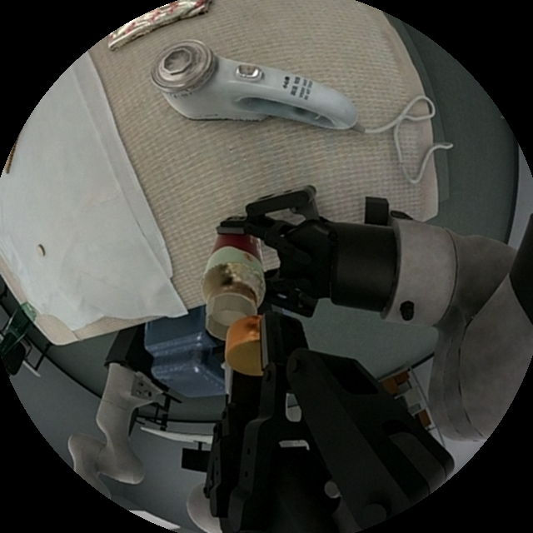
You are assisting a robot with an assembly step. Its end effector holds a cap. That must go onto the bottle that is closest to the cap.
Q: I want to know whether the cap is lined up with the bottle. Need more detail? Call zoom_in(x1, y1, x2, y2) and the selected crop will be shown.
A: zoom_in(160, 260, 320, 420)
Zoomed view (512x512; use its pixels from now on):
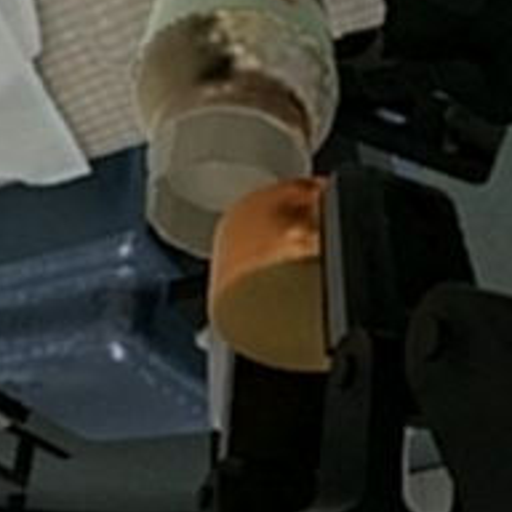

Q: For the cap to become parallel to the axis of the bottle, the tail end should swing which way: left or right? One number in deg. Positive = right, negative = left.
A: +1
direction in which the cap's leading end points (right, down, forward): [-0.06, -0.46, 0.89]
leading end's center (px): (313, 248)
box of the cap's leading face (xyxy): [215, 175, 412, 306]
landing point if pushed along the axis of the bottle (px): (312, 220)
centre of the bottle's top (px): (225, 214)
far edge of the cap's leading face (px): (308, 306)

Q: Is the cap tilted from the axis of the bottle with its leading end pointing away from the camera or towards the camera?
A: away

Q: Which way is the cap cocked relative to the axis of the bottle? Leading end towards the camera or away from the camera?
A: away
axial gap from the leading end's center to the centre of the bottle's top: 7.6 mm

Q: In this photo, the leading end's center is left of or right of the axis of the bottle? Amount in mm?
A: right, 18.4 mm

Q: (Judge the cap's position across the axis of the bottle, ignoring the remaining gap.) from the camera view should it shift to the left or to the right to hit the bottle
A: to the left
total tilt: 5°
